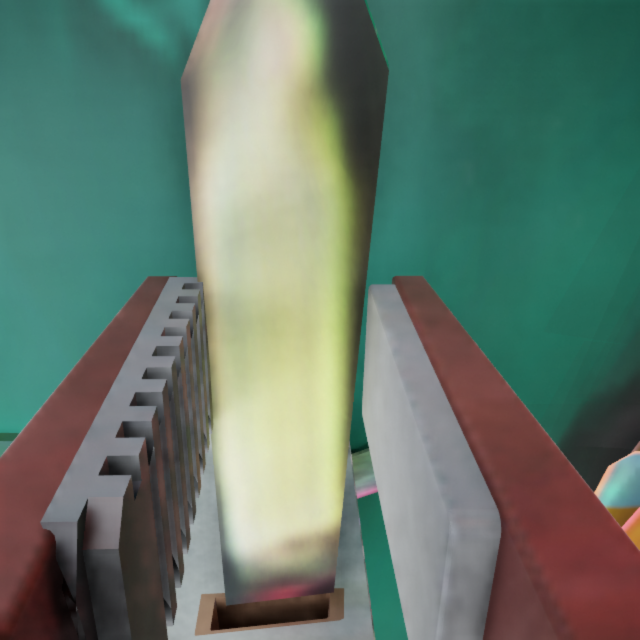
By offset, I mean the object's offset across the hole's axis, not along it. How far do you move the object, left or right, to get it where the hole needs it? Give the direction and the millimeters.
1.6 mm left
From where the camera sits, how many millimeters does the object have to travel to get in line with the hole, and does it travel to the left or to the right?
1.6 mm, to the left
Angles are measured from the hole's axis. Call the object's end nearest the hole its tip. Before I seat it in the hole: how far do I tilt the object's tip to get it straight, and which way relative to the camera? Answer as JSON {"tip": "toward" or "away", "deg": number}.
{"tip": "away", "deg": 7}
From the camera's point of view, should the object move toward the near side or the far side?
Toward the near side.
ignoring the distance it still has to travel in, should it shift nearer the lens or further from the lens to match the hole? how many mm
nearer the lens, 2.6 mm
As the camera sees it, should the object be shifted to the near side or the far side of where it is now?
the near side
